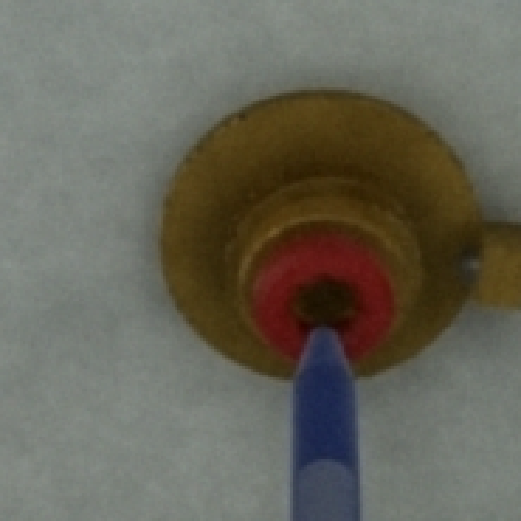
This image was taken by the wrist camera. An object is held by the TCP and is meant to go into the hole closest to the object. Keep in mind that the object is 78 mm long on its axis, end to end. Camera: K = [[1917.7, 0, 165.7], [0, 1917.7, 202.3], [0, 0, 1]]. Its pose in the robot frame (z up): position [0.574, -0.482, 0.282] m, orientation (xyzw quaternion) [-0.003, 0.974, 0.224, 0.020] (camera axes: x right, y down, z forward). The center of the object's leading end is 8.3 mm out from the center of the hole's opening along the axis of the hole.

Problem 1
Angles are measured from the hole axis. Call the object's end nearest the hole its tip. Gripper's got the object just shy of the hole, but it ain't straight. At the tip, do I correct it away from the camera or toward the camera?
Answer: Away
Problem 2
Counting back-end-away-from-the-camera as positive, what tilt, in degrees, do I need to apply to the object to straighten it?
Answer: -5 degrees
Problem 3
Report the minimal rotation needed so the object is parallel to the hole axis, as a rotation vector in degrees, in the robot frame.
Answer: [5, -1, 0]
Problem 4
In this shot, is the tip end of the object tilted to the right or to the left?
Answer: It's tilted to the right.
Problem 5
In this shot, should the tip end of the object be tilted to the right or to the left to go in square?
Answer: It should be tilted to the left.
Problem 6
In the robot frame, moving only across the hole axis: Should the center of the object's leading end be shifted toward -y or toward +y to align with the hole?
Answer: +y
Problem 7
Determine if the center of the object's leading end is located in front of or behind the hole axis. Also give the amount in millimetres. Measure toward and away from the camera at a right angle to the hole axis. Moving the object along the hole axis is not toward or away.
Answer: in front, 1.2 mm
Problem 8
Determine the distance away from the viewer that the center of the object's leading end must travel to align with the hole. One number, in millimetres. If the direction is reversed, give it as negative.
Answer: 1.2
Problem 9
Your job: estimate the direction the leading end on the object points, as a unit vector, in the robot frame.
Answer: [-0.02, -0.09, -1.00]
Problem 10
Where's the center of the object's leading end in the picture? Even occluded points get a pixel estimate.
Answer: [323, 337]
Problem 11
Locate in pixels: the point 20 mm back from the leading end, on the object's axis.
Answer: [325, 438]
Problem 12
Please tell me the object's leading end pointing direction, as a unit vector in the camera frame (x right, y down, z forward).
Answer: [0.06, -0.51, 0.86]
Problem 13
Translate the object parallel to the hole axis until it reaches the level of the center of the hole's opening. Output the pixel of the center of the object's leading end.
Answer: [321, 305]
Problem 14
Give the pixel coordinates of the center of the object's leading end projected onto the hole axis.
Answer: [326, 345]
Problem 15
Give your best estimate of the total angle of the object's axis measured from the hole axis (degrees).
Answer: 5°
